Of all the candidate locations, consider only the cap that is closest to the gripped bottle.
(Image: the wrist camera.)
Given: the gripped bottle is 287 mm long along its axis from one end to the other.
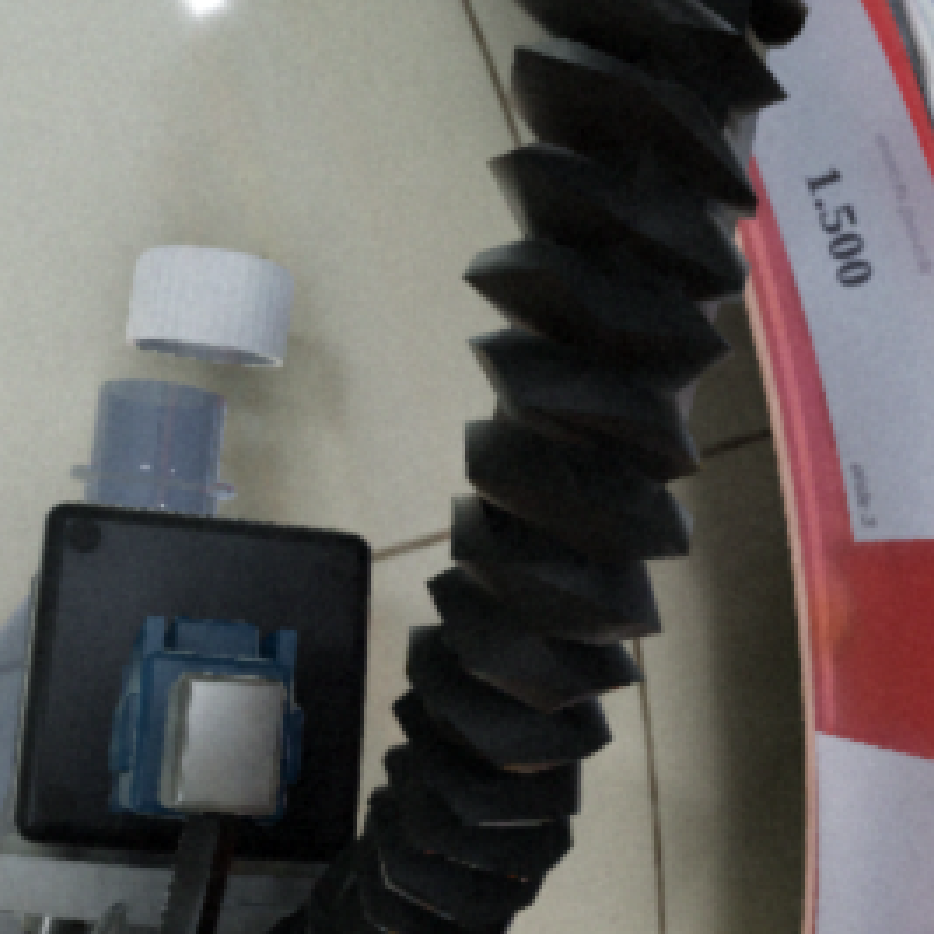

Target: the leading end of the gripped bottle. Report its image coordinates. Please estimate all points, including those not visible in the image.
[162, 395]
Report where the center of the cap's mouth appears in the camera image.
[204, 352]
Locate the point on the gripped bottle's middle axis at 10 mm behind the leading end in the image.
[156, 445]
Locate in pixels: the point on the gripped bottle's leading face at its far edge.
[162, 407]
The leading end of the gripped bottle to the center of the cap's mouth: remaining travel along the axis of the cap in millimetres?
8.7 mm
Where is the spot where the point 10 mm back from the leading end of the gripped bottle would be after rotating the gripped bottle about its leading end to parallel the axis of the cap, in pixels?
[155, 445]
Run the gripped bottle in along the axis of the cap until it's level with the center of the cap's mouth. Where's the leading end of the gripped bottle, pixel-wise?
[169, 351]
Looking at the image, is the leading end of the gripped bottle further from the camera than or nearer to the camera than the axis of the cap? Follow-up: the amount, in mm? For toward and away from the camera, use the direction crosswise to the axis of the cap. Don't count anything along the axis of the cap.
Unclear from this view: somewhere between 3.0 mm further and 28.0 mm further. A closer look or another angle would help.
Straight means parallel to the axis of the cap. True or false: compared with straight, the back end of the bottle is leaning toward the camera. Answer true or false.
true
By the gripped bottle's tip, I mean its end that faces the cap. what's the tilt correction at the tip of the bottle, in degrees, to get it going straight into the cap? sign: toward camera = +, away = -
+9°
